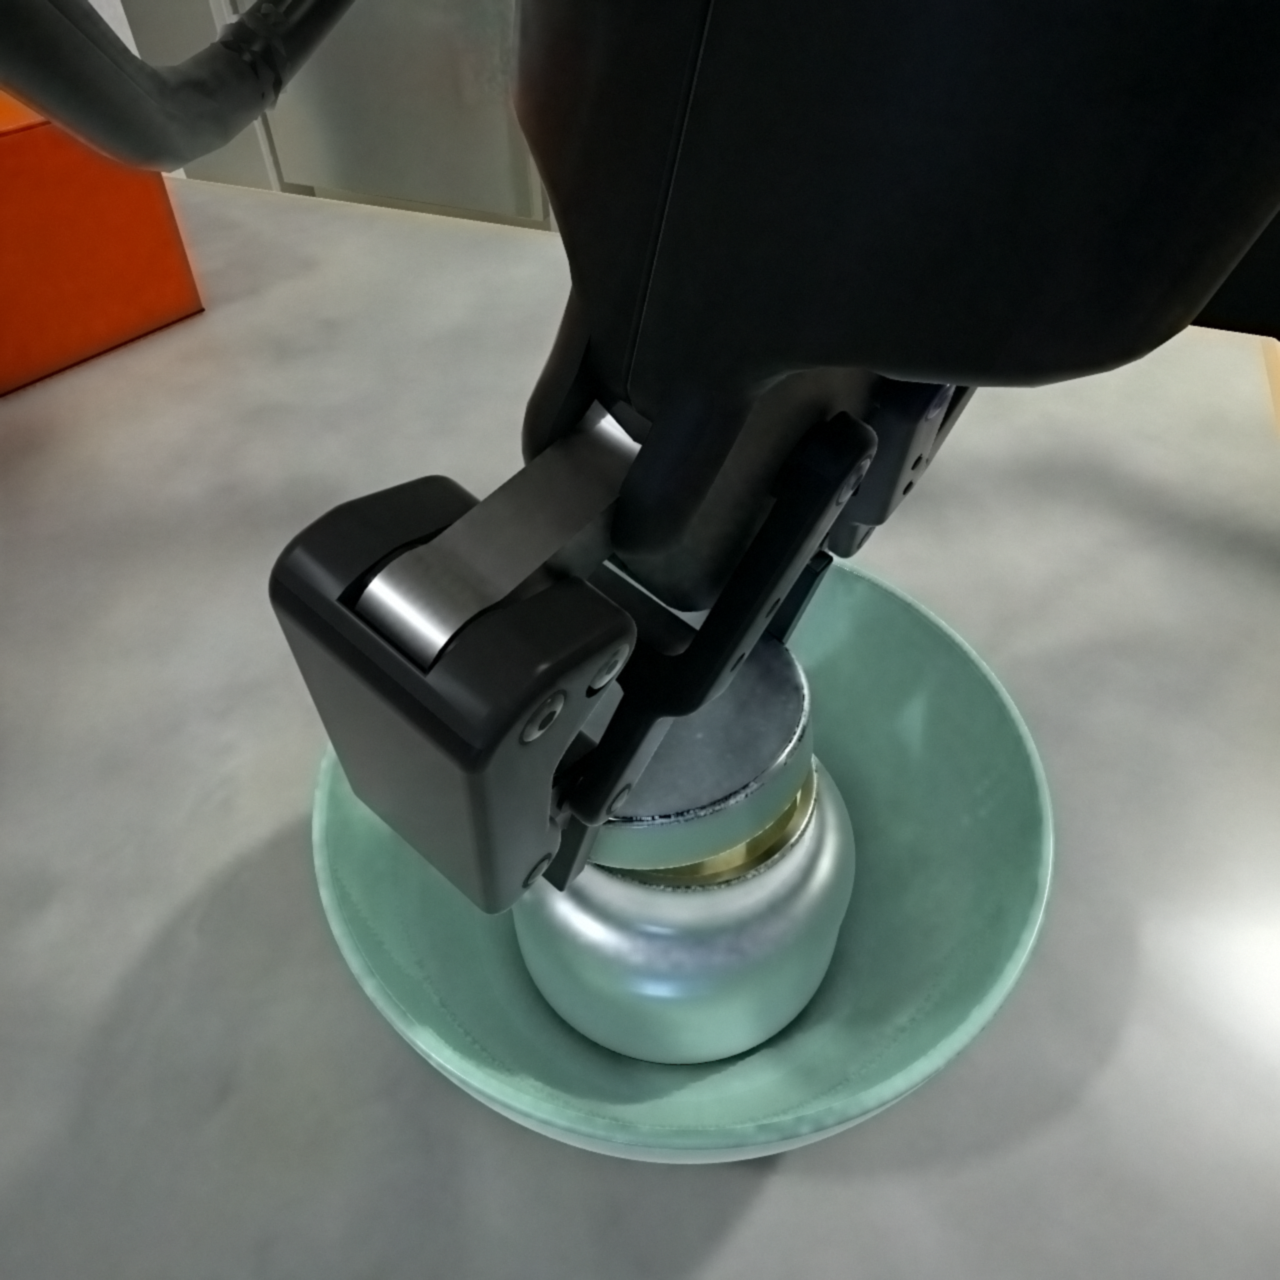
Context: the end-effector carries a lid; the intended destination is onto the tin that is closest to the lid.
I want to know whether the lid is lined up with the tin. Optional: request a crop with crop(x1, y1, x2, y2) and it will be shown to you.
crop(410, 370, 950, 910)
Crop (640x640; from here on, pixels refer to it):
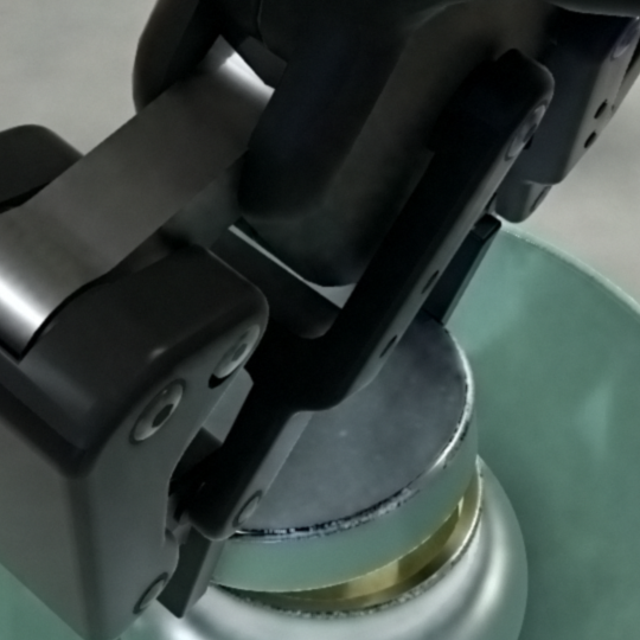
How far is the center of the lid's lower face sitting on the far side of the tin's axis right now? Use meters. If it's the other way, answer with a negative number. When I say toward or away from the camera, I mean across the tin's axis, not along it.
0.0015
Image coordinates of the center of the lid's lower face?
(295, 444)
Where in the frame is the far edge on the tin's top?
(323, 349)
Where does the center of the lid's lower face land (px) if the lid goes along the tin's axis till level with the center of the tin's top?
(295, 463)
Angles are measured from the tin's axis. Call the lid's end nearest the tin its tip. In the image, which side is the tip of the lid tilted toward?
Right
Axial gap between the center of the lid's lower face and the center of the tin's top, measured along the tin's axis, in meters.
0.0055 m
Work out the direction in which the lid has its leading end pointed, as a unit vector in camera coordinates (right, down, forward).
[0.14, 0.76, 0.63]
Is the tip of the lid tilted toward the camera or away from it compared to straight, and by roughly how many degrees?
Toward the camera, 6°
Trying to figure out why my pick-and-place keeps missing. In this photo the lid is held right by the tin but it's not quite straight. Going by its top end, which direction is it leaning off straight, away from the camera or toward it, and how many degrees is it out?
Away from the camera, 6°
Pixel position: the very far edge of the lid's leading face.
(302, 328)
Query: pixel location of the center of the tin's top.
(320, 470)
